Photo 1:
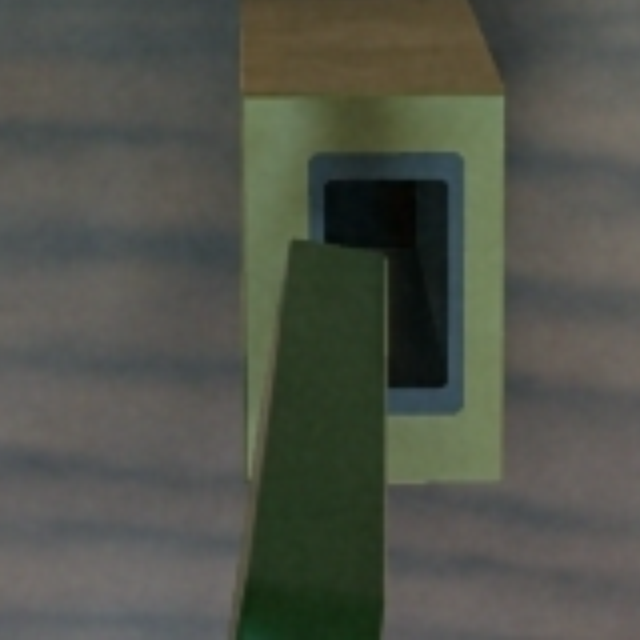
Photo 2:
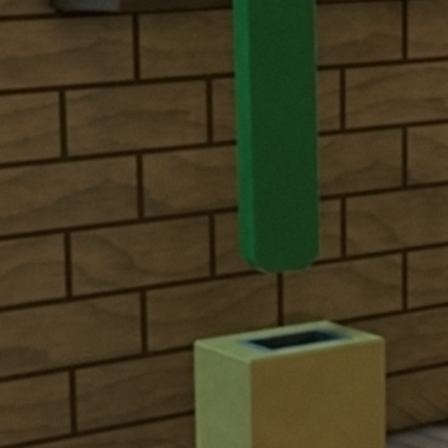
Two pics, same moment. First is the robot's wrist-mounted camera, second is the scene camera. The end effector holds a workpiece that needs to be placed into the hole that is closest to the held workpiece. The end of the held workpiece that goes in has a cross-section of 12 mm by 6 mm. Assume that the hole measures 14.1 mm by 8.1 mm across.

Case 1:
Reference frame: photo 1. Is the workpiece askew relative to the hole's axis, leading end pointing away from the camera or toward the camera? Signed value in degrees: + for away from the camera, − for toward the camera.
2
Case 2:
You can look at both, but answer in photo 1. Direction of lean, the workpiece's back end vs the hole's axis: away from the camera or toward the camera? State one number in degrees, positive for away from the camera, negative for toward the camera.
-2
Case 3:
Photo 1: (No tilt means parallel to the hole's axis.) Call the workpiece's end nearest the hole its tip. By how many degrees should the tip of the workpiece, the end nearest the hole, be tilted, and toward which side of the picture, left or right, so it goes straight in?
3° to the left
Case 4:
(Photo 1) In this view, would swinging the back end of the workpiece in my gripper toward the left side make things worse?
Yes
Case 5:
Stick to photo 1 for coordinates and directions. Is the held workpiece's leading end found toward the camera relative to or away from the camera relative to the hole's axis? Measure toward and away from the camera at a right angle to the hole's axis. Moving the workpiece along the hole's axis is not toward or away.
toward
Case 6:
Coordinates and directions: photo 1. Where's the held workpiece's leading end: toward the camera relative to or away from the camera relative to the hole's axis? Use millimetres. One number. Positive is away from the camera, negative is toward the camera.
-1
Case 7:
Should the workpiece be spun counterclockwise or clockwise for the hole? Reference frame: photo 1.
Counterclockwise
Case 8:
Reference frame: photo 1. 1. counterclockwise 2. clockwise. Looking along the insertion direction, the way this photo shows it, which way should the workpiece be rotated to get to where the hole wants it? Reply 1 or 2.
1
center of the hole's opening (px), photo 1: [386, 284]
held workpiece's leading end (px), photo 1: [323, 329]
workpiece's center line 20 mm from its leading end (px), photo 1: [315, 430]
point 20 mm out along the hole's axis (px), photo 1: [404, 381]
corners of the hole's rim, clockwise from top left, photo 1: [324, 179], [449, 178], [448, 388], [324, 389]
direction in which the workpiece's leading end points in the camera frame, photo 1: [0.05, -0.14, 0.99]
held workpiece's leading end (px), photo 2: [280, 269]
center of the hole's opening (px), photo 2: [294, 339]
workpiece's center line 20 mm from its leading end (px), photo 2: [277, 147]
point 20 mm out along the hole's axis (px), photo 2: [293, 219]
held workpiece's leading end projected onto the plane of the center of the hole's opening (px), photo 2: [281, 334]
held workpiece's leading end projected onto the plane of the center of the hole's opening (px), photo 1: [317, 279]
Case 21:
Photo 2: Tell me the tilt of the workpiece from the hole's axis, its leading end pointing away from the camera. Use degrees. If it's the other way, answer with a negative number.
-3
